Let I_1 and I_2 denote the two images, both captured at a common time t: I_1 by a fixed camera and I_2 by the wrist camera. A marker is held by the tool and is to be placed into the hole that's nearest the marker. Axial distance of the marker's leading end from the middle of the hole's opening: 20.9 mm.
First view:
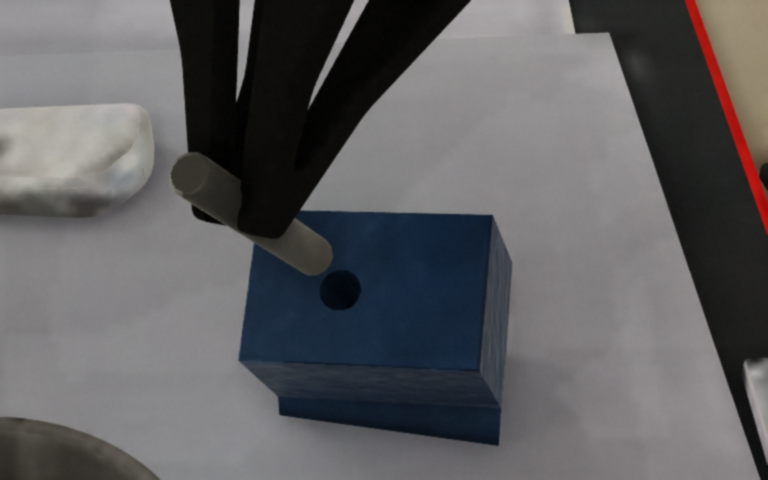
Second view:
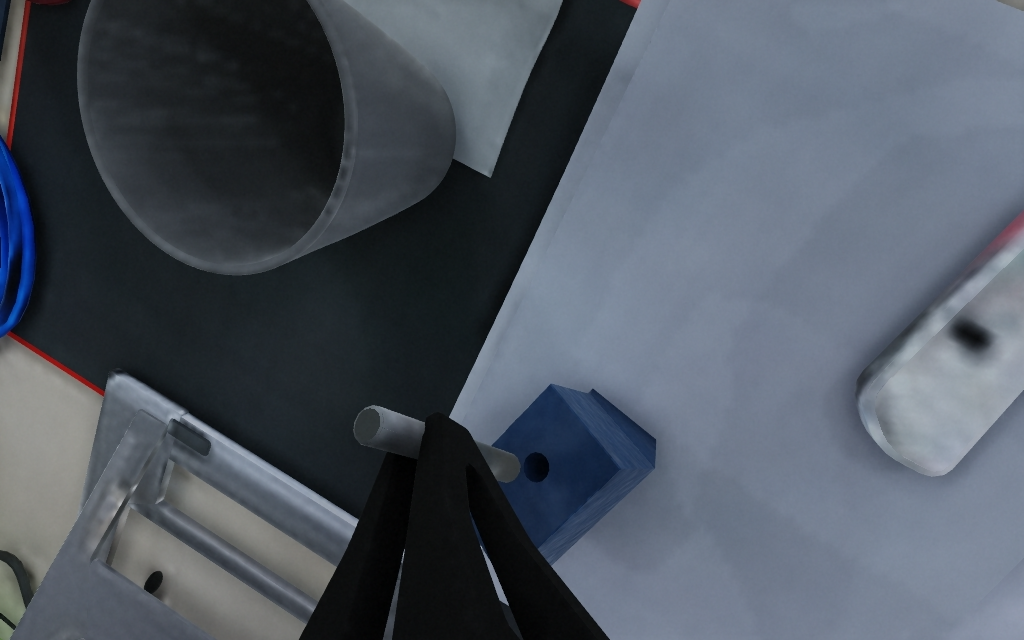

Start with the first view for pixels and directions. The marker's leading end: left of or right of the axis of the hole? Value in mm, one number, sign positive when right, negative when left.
-1
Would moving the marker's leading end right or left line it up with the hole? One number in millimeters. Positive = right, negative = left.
1
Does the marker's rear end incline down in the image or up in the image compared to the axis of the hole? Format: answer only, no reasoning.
down
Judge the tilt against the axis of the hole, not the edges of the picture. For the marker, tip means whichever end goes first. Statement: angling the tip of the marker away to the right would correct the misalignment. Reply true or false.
false
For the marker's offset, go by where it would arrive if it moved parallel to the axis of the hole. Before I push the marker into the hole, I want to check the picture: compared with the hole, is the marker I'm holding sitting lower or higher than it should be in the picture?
higher
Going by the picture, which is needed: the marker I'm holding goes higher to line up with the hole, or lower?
lower
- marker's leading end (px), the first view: x=315, y=256
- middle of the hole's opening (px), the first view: x=340, y=290
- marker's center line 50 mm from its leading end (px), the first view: x=222, y=195
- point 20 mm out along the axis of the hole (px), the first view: x=319, y=263
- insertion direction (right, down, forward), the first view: [0.20, 0.33, 0.92]
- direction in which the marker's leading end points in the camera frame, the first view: [0.33, 0.25, 0.91]
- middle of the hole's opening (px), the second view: x=536, y=467
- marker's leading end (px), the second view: x=508, y=468
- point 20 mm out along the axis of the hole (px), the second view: x=506, y=467
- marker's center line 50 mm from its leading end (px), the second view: x=409, y=437
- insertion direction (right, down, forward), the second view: [0.51, 0.22, 0.83]
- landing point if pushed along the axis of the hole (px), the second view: x=540, y=468
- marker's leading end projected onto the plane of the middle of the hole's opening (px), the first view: x=336, y=285
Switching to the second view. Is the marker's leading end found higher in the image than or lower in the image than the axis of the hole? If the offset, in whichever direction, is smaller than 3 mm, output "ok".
ok
